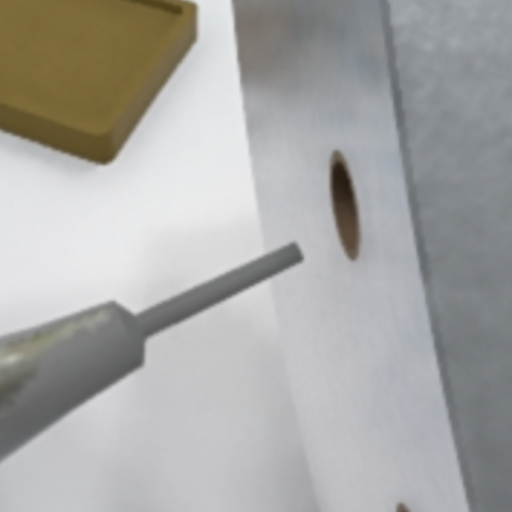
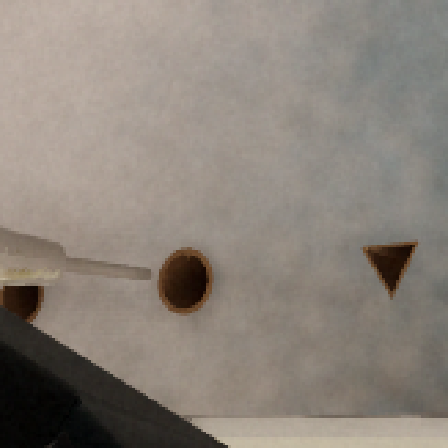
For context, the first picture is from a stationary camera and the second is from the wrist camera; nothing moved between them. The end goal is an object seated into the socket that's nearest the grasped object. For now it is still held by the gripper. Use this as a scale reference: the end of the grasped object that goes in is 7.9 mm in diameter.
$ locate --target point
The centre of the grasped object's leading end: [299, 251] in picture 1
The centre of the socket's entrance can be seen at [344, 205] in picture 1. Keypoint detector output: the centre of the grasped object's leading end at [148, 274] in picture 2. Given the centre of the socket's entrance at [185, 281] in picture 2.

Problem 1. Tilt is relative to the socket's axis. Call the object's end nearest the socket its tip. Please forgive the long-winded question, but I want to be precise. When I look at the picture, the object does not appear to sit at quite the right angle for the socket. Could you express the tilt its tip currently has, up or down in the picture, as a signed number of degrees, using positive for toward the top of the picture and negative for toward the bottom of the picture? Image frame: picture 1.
+15°
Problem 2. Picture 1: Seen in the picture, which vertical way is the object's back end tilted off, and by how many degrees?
Down, 15°
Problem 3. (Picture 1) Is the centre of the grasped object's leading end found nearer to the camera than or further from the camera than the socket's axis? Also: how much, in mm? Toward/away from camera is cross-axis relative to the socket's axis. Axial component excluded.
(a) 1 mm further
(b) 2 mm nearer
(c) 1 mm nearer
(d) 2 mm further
a
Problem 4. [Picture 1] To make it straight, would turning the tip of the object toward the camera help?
Yes
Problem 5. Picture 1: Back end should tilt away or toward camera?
away
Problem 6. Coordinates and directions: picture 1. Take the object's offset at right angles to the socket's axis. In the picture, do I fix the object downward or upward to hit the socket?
Fix it upward in the picture.
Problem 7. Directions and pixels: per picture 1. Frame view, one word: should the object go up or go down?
up
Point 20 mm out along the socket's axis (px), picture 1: [134, 237]
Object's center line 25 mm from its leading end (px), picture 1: [59, 365]
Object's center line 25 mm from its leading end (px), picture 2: [14, 258]
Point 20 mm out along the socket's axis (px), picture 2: [105, 260]
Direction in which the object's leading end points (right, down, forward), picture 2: [0.86, 0.17, 0.49]
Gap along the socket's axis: 5 mm
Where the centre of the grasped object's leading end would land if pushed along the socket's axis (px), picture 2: [166, 279]
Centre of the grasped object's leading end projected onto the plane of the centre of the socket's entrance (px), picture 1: [348, 242]
